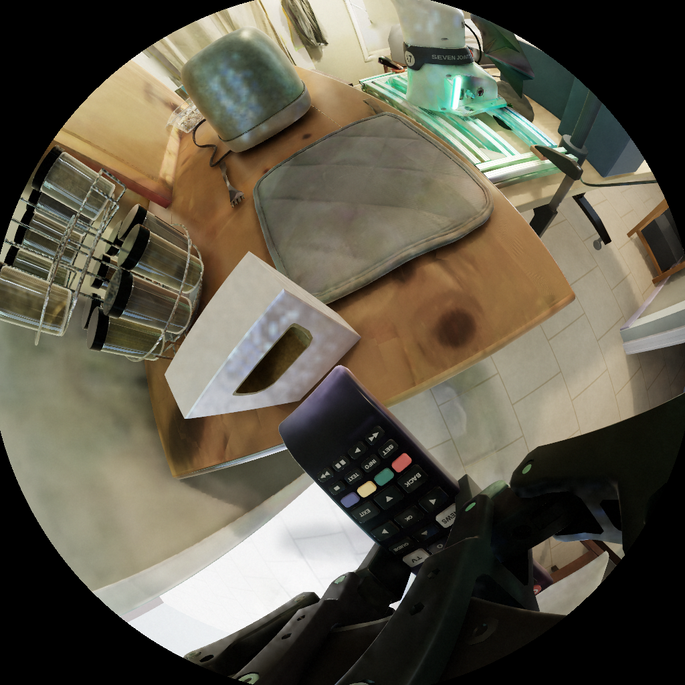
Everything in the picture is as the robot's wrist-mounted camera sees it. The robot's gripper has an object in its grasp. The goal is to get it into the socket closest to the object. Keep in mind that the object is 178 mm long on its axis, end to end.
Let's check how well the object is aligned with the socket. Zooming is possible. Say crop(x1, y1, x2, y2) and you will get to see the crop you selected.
crop(160, 240, 530, 610)
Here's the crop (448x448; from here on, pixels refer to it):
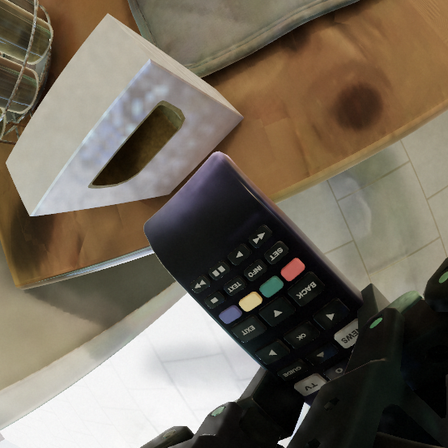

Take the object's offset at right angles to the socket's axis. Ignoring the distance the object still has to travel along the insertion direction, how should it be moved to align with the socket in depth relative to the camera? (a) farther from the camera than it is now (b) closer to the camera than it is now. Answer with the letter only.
a

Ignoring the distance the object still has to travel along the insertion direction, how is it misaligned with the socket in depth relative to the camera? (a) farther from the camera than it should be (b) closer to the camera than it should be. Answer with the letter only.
b

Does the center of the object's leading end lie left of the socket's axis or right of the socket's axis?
Right

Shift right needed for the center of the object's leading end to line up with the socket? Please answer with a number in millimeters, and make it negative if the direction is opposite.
-3.5
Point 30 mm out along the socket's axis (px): (186, 206)
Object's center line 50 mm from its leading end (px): (271, 286)
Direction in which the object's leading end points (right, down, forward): [-0.66, -0.69, 0.30]
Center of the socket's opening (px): (140, 150)
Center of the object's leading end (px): (182, 187)
